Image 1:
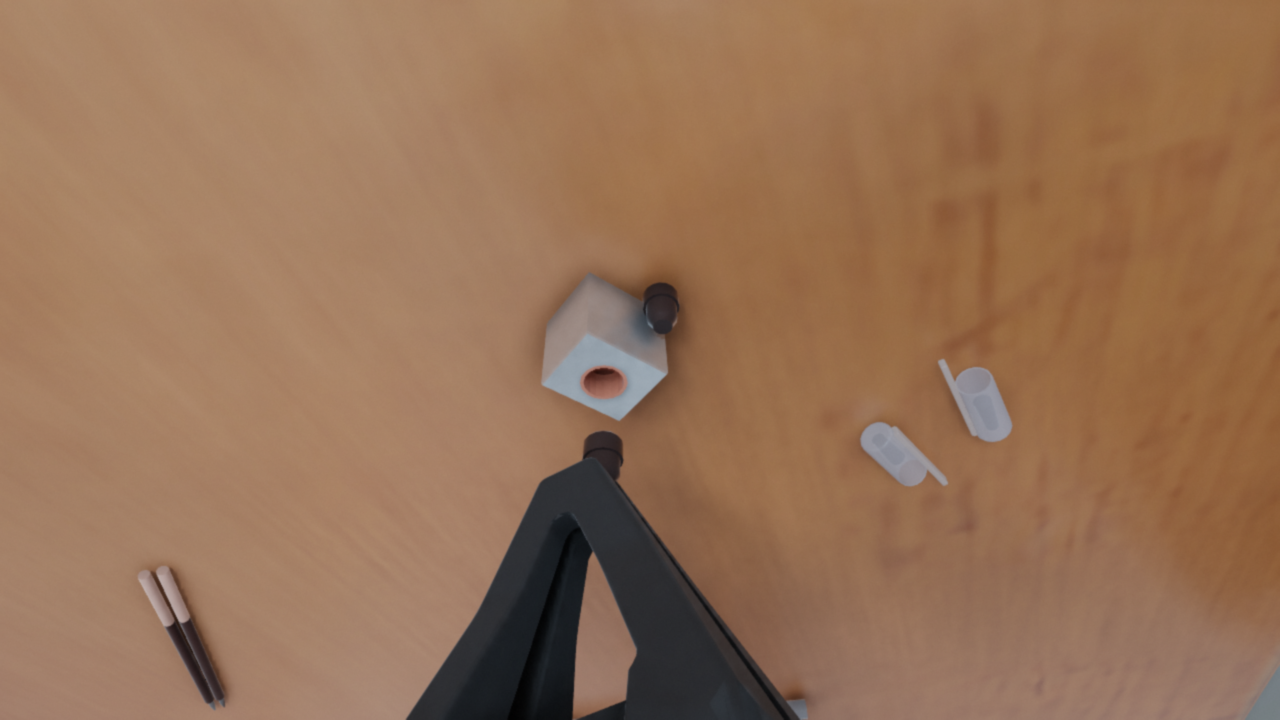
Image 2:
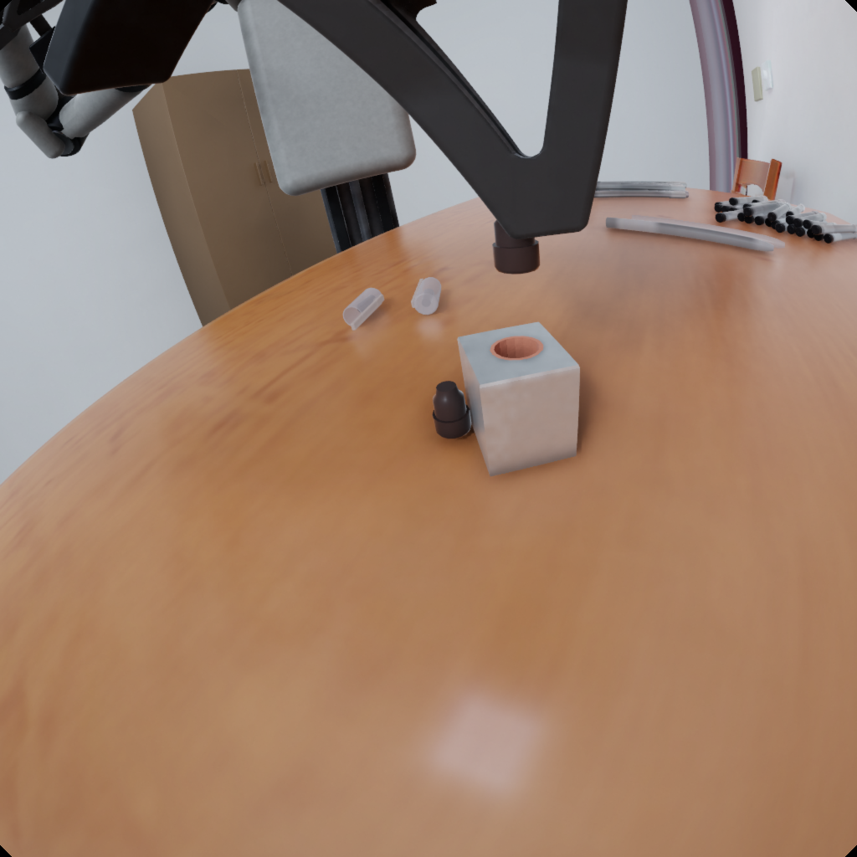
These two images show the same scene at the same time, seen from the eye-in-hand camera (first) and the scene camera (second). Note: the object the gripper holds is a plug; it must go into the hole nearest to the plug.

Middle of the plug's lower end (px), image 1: [603, 441]
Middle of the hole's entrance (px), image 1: [603, 382]
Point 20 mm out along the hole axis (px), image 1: [603, 445]
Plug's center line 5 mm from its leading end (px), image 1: [602, 458]
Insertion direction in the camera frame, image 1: [-0.03, -0.68, 0.74]
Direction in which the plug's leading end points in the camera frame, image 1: [-0.02, -0.69, 0.73]
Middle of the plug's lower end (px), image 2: [517, 269]
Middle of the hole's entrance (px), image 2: [516, 347]
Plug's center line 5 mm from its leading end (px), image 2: [515, 245]
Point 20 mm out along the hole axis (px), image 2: [507, 256]
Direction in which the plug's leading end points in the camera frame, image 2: [0.16, 0.79, 0.59]
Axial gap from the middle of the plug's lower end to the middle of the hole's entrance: 1.65 cm
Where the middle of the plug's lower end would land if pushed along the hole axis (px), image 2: [524, 342]
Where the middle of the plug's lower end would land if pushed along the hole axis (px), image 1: [603, 390]
